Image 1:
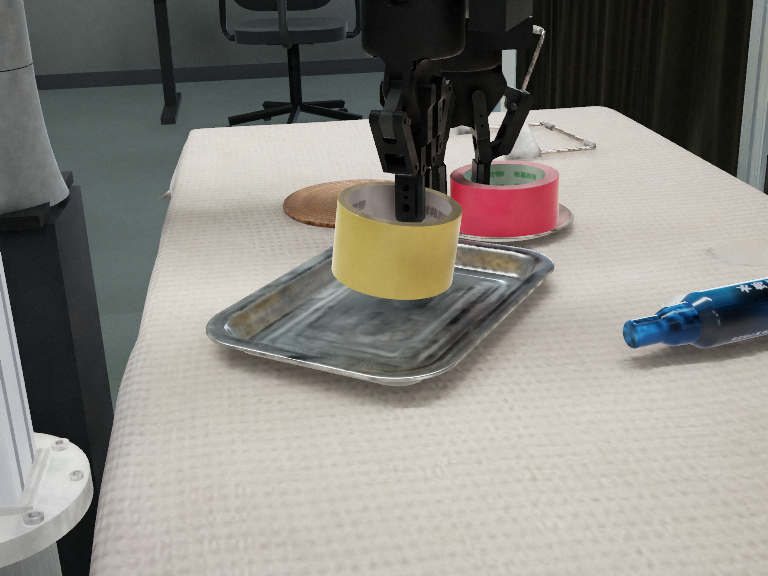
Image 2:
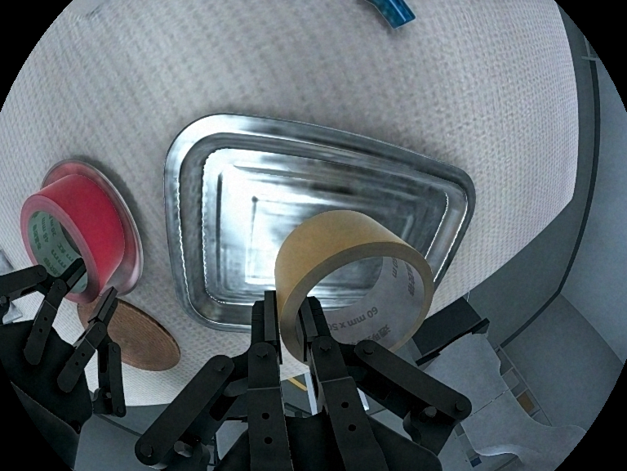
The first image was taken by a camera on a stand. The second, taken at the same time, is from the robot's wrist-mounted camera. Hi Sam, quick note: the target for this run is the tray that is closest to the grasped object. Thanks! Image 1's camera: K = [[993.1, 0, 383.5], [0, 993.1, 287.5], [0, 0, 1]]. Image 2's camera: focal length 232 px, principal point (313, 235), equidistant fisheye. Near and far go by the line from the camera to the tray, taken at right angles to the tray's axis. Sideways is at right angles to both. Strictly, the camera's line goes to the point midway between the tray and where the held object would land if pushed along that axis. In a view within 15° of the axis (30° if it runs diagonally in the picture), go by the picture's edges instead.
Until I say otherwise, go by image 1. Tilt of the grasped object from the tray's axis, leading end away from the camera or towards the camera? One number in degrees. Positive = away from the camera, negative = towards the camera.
3

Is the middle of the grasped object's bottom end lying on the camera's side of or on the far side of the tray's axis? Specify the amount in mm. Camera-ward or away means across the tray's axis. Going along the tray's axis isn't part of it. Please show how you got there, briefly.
Image 1: leading end at (392, 273), tray at (391, 290)
Image 2: leading end at (336, 270), tray at (336, 259)
Let g be the gap along the axis, d the offset away from image 1's camera, and s the offset to the right in image 1
s ≈ 1.1 mm
In image 1 it looks 13.1 mm out along the axis: 0.93 g + 0.37 d = 13.1
In image 2 it looks -2.9 mm across the axis (right is positive): -1.0 d + 0.1 s = -2.9
Solving: g = 12.9 mm, d = 3.0 mm
Answer: Far side, 3.0 mm

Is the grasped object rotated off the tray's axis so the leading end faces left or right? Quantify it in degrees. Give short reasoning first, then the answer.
Leading end at (392, 273)
50 mm back along its center line: (399, 211)
If it were straight, that would be at (390, 209)
The difference has a component of 8.9 px right
At about 1.37 px/mm, that's 8.9 / 1.37 = 6.5 mm
Its rear end leans asin(6.5 / 50) = 7° that way, so its leading end points left
Answer: Left, 7°

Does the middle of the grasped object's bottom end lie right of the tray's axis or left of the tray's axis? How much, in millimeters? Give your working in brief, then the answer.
Leading end at (392, 273), tray at (391, 290)
Gap along the axis ≈ 13.0 mm
Pushed straight in, it lands at (392, 289)
Its miss has a component of 1.5 px right
Scale that way ≈ 1.32 px/mm
Offset = 1.5 / 1.32 = 1.1 mm
Answer: Right, 1.1 mm
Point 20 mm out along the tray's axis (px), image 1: (390, 265)
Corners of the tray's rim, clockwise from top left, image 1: (206, 330), (372, 230), (548, 256), (417, 376)
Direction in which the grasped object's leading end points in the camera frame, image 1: [-0.10, 0.90, 0.42]
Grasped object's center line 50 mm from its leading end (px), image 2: (360, 312)
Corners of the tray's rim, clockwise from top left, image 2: (182, 130), (475, 190), (410, 321), (194, 320)
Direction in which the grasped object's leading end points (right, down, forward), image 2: [-0.19, -0.35, 0.92]
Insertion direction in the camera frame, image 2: [-0.18, -0.48, 0.86]
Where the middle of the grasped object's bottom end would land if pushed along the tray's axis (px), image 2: (332, 260)

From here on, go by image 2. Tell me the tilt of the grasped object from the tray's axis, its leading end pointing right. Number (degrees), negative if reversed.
-4

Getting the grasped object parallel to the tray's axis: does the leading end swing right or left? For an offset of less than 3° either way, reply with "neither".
Right

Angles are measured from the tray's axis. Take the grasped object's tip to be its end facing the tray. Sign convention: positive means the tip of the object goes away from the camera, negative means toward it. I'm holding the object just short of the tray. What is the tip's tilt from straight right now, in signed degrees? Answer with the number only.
7

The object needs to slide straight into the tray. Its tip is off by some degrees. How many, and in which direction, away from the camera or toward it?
7 degrees, away from the camera.
